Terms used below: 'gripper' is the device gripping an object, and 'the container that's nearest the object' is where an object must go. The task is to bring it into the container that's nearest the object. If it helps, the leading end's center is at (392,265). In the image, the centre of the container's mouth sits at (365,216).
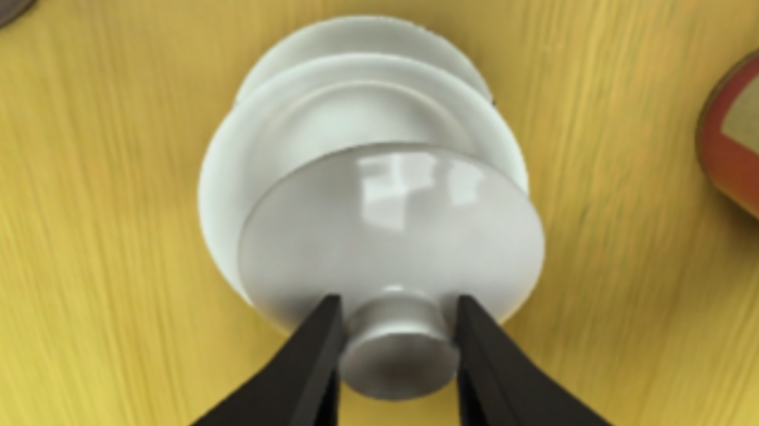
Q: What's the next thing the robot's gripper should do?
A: Swing the object's rear end 12° toward the viewer, pivoting on its leading end. Shift the object 6 mm to the left and 6 mm toward the viewer. Then slide it straight in.
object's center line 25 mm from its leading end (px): (398,353)
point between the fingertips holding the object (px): (399,316)
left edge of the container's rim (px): (209,224)
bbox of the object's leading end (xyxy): [238, 139, 543, 355]
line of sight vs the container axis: 30°
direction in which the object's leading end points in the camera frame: [-0.06, -0.59, 0.80]
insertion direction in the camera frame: [-0.06, -0.41, 0.91]
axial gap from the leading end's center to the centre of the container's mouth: 15 mm
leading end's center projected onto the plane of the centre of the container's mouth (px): (390,234)
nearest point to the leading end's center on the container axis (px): (365,246)
